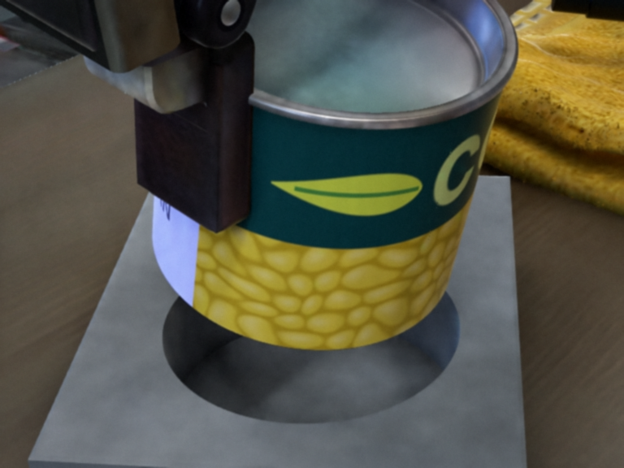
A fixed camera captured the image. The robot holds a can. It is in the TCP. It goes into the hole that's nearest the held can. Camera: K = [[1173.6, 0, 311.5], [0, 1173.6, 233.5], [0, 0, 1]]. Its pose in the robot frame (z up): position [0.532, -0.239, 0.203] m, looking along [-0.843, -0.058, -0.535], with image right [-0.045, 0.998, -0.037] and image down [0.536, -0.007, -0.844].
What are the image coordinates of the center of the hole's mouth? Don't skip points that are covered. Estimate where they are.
[310, 324]
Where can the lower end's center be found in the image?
[303, 241]
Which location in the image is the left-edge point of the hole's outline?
[162, 331]
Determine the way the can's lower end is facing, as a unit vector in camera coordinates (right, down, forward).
[-0.13, 0.75, 0.65]
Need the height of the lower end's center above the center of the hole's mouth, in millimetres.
25.3 mm
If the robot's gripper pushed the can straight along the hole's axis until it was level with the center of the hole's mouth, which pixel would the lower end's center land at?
[307, 336]
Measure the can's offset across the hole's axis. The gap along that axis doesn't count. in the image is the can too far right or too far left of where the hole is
too far left
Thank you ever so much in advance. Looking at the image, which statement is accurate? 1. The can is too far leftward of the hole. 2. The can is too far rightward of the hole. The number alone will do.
1
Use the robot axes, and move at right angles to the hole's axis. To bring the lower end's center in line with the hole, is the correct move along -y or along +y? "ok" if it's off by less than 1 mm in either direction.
ok
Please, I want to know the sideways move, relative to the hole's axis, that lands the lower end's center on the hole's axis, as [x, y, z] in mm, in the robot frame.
[-4.6, 0.4, 0.0]
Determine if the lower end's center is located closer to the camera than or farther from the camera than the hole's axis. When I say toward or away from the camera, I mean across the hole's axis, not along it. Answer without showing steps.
Closer
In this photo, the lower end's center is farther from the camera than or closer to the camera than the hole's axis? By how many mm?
Closer, 4.5 mm
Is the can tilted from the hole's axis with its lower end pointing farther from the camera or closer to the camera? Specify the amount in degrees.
Farther, 9°
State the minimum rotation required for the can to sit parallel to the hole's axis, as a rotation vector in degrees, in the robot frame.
[10, -8, 0]
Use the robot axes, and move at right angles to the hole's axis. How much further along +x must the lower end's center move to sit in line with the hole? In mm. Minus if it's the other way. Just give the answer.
-4.6
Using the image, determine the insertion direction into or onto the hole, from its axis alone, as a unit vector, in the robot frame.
[0.00, 0.00, -1.00]
